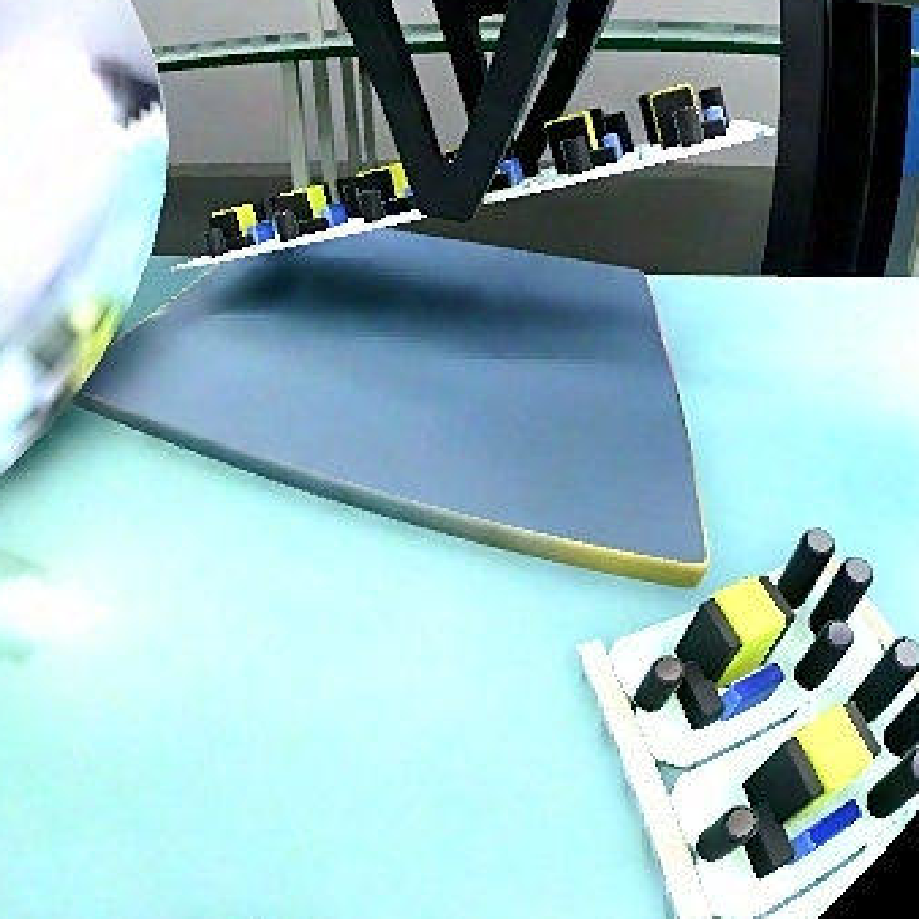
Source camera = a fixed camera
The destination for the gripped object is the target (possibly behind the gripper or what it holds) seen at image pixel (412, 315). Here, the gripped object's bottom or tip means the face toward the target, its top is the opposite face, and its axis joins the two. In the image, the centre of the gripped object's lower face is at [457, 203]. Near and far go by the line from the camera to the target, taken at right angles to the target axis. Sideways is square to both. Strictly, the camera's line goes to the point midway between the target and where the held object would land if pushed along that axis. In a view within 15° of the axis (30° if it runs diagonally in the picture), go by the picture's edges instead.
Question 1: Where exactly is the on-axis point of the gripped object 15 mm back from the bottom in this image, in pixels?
[444, 154]
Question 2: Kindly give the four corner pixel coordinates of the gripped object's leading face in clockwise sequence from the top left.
[171, 273], [273, 238], [741, 125], [775, 136]
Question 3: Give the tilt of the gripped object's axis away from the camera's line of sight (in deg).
85.9°
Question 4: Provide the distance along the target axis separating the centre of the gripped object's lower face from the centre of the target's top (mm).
36 mm
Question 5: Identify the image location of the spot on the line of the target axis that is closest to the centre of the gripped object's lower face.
[411, 207]
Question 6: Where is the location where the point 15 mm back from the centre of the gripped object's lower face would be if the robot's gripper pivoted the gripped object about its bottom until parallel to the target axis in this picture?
[456, 154]
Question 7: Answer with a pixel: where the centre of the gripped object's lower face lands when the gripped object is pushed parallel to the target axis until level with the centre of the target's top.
[455, 310]
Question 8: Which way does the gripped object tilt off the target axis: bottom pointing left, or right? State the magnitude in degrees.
Right, 13.2°
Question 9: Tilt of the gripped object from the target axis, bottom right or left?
Right
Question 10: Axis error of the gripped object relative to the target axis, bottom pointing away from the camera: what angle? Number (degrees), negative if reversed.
-13.9
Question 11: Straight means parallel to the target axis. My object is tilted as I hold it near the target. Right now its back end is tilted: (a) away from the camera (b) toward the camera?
a
